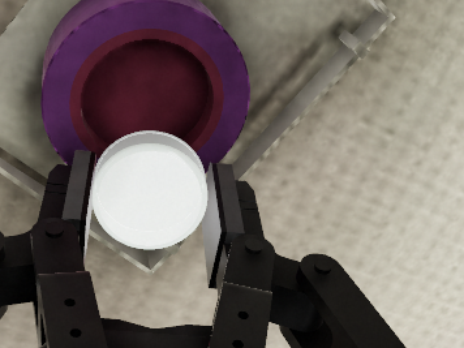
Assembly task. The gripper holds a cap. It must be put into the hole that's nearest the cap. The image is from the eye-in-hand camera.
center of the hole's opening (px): (147, 103)
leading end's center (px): (149, 183)
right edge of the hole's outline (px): (212, 85)
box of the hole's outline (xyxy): [80, 39, 213, 162]
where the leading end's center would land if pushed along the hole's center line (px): (147, 177)
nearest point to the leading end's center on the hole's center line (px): (149, 109)
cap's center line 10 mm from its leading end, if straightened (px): (153, 199)
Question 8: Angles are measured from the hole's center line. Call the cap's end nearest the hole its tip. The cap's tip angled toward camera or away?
away
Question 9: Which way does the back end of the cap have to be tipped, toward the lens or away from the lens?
Away from the lens
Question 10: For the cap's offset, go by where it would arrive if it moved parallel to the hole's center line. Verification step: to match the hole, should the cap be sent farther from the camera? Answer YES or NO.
NO
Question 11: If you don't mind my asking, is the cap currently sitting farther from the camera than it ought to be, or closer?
farther
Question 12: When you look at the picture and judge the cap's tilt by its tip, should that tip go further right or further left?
The tip should go further left.
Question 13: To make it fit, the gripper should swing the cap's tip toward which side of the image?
Left
